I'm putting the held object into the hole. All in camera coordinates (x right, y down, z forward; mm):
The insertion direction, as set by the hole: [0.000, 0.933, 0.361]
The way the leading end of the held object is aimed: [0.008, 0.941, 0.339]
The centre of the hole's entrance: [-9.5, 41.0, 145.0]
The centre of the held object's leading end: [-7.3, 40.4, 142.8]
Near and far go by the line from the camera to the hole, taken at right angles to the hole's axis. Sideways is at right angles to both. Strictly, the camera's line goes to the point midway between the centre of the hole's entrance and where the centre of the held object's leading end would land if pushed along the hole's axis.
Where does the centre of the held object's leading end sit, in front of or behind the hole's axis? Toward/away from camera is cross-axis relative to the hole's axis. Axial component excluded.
In front

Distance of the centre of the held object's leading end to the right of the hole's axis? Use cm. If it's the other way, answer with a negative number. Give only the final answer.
+0.21

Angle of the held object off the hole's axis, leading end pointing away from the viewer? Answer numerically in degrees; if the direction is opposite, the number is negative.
-1
